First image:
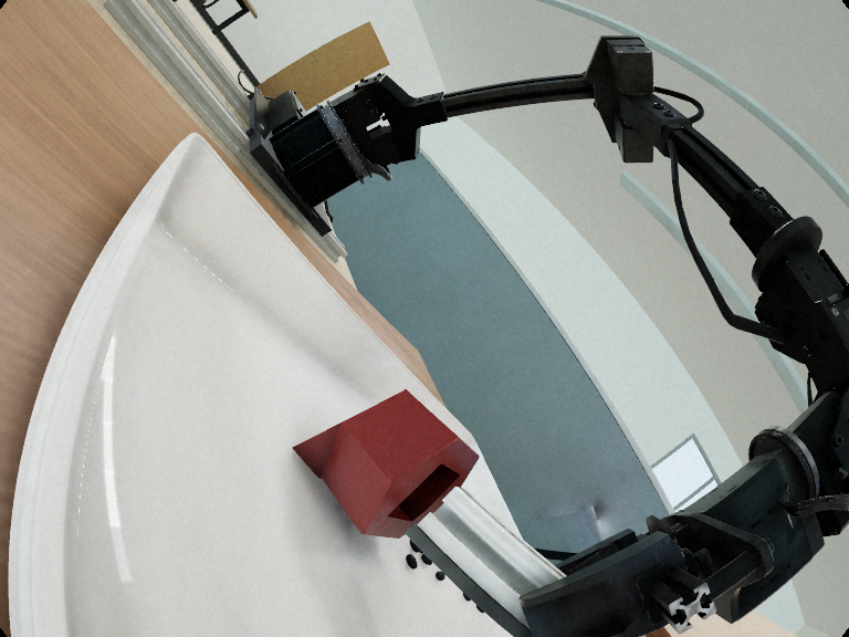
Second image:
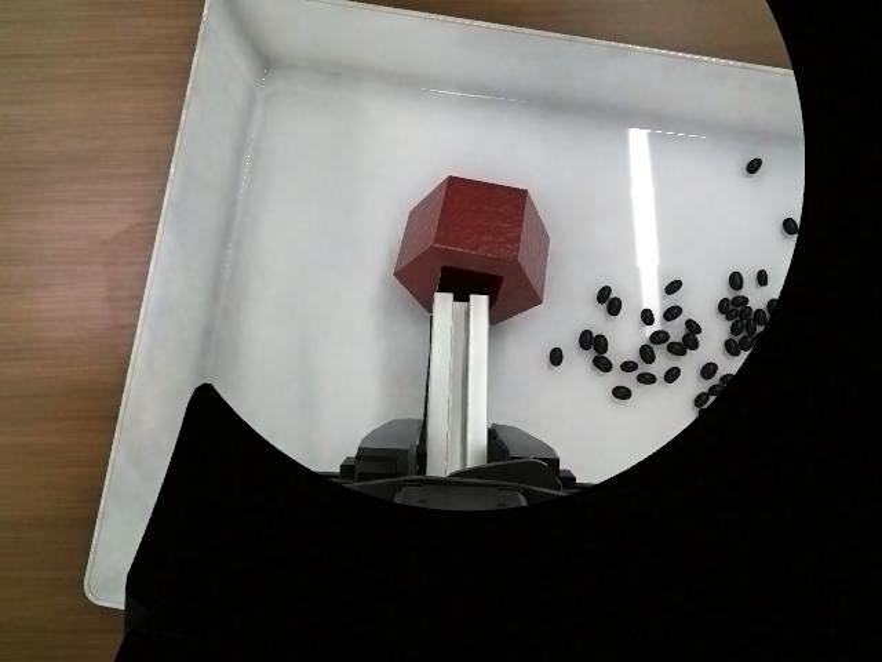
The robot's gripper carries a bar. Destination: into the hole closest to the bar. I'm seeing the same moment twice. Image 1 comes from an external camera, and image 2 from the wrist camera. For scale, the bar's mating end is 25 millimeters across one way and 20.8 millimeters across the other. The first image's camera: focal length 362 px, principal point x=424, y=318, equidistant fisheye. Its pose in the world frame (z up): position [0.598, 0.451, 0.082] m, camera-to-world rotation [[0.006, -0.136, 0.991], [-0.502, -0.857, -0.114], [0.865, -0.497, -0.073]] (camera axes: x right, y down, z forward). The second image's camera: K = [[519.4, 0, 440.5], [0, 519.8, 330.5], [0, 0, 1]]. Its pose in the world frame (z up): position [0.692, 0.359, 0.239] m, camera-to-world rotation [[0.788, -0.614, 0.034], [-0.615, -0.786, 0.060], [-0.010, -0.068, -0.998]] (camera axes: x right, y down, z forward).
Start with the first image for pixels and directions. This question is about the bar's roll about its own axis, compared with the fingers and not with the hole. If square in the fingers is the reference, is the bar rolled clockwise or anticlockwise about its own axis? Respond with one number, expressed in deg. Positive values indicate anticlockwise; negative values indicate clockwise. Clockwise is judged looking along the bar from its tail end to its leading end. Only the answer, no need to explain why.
-2

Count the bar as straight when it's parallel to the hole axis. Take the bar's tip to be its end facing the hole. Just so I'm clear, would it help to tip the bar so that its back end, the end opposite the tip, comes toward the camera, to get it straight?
Yes

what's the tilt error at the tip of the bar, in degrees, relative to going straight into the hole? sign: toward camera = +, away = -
+8°

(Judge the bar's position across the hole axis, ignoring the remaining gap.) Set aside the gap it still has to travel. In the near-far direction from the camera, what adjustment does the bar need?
Move it farther from the camera.

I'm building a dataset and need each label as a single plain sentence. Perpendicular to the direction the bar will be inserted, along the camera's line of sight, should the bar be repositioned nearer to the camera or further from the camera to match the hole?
It should be repositioned further from the camera.

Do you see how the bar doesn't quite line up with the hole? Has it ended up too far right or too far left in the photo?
It's ended up too far left.

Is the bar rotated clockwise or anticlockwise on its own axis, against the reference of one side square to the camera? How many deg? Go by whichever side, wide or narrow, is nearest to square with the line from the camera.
Anticlockwise, 12 degrees

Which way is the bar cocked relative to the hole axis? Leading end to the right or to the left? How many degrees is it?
Left, 1 degree

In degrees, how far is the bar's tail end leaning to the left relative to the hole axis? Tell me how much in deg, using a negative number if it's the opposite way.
-1

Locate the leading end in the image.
x=436, y=509

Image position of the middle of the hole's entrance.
x=426, y=495

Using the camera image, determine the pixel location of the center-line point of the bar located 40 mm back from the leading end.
x=514, y=581

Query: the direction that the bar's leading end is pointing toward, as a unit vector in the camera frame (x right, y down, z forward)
[-0.67, -0.51, 0.54]

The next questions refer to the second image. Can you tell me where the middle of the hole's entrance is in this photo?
x=467, y=290

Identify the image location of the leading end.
x=457, y=307

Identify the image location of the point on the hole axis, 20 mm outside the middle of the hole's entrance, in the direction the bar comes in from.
x=458, y=336

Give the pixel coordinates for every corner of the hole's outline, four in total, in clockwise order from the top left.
x=438, y=264, x=504, y=276, x=492, y=312, x=434, y=301

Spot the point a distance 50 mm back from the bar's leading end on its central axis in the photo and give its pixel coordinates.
x=453, y=438

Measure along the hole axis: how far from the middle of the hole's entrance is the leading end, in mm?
8.2 mm

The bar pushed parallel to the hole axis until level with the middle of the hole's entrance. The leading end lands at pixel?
x=461, y=289

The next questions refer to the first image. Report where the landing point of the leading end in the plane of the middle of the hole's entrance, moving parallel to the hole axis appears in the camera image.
x=423, y=495
